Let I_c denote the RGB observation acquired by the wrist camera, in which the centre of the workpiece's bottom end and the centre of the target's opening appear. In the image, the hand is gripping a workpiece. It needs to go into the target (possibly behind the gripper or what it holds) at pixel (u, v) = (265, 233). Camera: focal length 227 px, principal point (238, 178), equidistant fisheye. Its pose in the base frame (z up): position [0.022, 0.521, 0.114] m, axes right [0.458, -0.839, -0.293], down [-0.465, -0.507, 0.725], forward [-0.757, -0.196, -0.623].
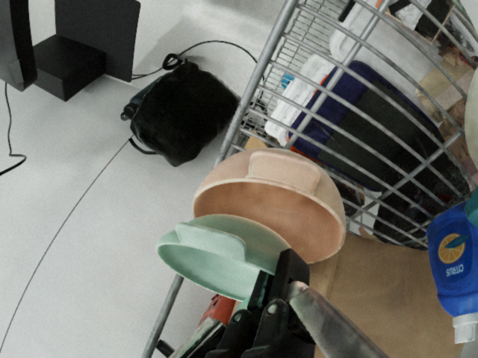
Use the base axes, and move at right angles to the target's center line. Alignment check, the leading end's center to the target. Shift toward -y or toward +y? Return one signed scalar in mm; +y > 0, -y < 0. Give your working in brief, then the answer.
Move to the right ≈ 15.3 mm, along [0.41, -0.91, 0.00]
Move further from the camera ≈ -18.2 mm, along [-0.91, -0.41, 0.00]
y: 15.3 × -0.91 + -18.2 × -0.41 = -6.5 mm
Final answer: -6.5
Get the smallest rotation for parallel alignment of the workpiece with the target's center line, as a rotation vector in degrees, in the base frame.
[1, 0, 0]
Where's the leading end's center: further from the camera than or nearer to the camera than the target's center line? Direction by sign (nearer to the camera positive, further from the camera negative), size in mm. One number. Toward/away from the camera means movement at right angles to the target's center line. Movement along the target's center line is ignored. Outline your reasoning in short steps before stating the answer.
Leading end at (242, 241), target at (265, 233)
Gap along the axis ≈ 3.1 mm
Pushed straight in, it lands at (244, 238)
Its miss has a component of 10.0 px further from the camera
Scale that way ≈ 0.55 px/mm
Offset = 10.0 / 0.55 = 18.2 mm
Final answer: -18.2
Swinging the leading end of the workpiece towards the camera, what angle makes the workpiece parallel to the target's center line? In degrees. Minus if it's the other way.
0
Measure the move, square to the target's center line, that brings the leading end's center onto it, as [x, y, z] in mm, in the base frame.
[22.9, -6.3, 0.0]
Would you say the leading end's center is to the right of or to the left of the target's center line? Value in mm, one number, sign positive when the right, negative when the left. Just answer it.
-15.3
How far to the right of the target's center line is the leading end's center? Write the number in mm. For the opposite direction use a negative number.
-15.3
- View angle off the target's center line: 63°
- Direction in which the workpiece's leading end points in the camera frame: [0.31, -0.72, 0.63]
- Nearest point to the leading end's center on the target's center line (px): (264, 237)
